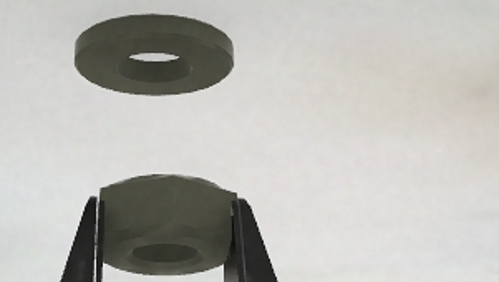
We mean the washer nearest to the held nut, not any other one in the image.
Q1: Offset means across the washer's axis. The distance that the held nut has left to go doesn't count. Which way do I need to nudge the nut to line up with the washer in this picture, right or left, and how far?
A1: Left, 1.4 mm
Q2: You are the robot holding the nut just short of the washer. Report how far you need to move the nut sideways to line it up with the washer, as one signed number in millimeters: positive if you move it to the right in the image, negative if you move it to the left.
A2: -1.4 mm
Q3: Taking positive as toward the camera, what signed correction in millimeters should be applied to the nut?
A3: +0.9 mm
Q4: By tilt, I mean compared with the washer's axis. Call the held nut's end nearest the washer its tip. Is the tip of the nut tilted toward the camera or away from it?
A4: away
